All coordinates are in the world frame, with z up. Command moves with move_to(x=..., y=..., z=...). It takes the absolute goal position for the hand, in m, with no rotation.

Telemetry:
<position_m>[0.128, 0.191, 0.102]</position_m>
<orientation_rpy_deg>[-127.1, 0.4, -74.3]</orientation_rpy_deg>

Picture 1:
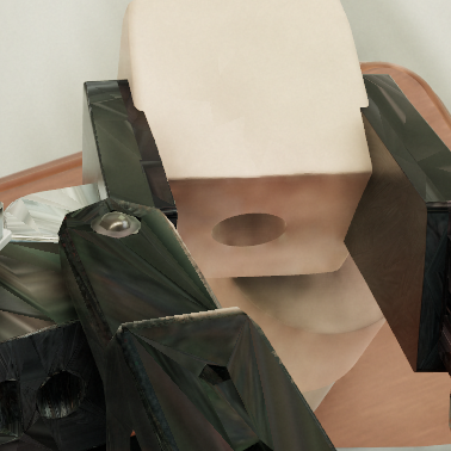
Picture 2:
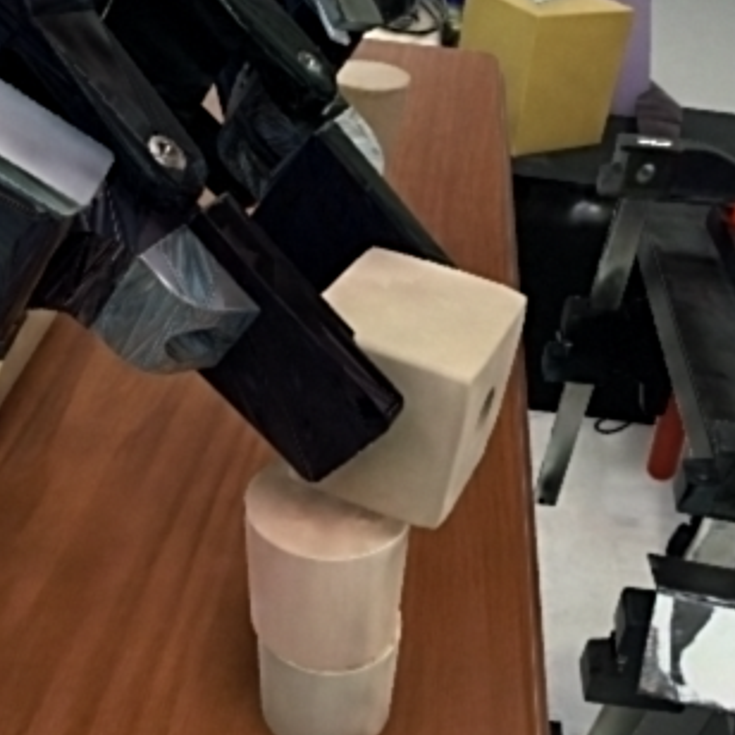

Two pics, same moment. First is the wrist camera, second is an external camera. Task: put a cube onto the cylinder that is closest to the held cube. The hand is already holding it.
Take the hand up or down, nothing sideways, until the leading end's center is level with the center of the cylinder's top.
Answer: move_to(x=0.128, y=0.191, z=0.100)
